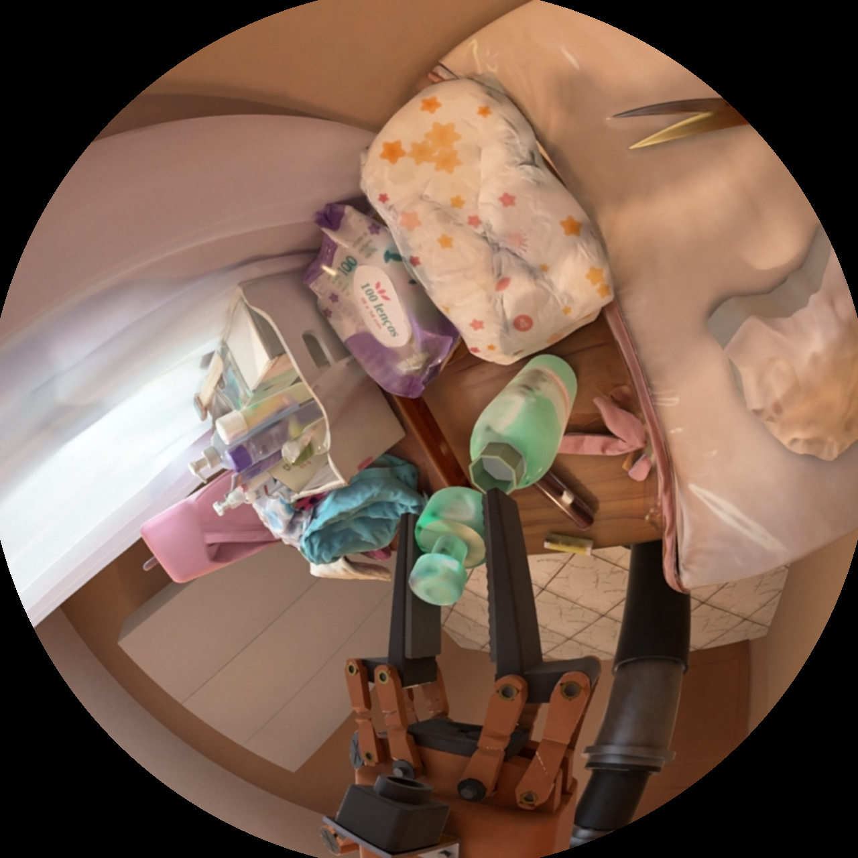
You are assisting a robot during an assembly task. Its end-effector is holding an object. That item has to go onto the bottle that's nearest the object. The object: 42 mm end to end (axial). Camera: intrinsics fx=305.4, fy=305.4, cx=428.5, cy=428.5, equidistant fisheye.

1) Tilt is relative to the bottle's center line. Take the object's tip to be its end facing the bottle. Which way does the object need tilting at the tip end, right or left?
Right

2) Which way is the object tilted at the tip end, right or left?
Left

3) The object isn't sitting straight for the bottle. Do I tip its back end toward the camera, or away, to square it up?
Away

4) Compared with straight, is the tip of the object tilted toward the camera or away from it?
The tip is tilted 7.2° away from the camera.

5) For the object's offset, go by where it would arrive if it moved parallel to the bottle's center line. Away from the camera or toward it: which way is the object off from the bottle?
toward

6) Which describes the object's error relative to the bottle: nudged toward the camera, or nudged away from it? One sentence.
It's nudged toward the camera.
